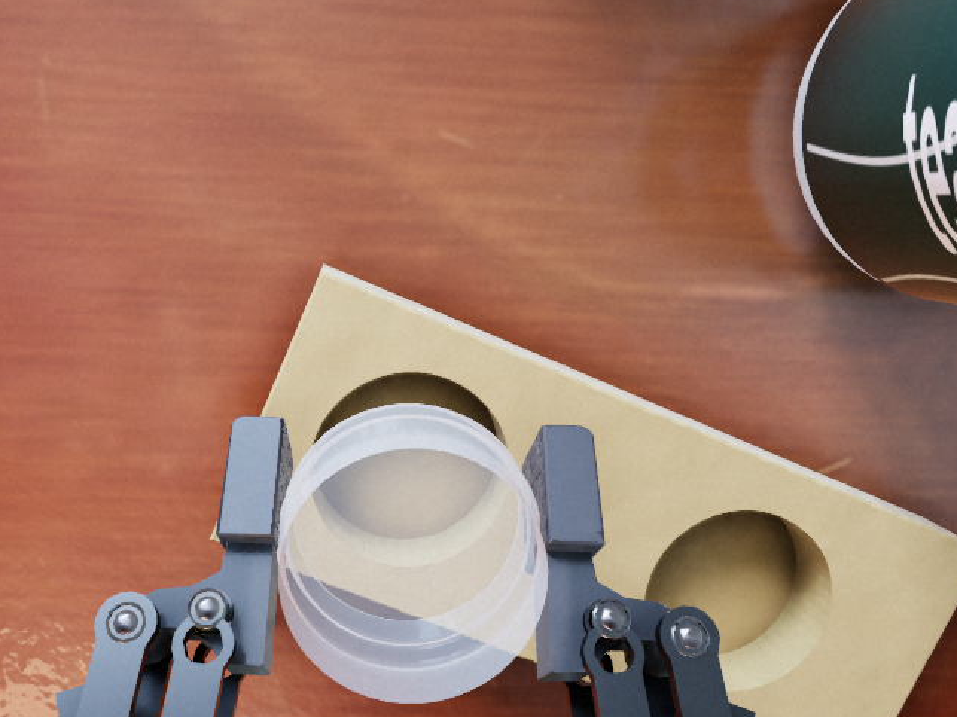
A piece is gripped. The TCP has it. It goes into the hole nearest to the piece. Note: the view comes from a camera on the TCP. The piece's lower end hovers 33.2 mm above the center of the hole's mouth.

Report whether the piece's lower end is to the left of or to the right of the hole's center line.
Left
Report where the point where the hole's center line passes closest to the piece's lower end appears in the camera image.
(424,532)
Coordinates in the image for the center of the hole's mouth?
(409,471)
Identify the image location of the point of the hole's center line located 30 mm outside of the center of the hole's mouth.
(423,525)
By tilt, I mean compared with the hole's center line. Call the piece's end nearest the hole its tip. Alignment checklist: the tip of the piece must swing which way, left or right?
left
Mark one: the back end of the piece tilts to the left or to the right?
left
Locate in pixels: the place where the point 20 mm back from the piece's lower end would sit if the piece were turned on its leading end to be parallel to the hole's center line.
(416,565)
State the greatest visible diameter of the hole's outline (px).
202 px
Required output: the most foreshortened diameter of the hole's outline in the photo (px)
193 px
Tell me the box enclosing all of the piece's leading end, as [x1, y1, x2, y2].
[292, 403, 519, 621]
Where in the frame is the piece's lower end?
(406,514)
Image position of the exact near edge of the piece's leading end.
(382,405)
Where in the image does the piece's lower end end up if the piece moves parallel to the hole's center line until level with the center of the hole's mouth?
(395,456)
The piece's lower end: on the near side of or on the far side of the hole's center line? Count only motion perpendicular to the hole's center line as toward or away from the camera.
Near side
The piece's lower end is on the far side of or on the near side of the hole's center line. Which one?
Near side
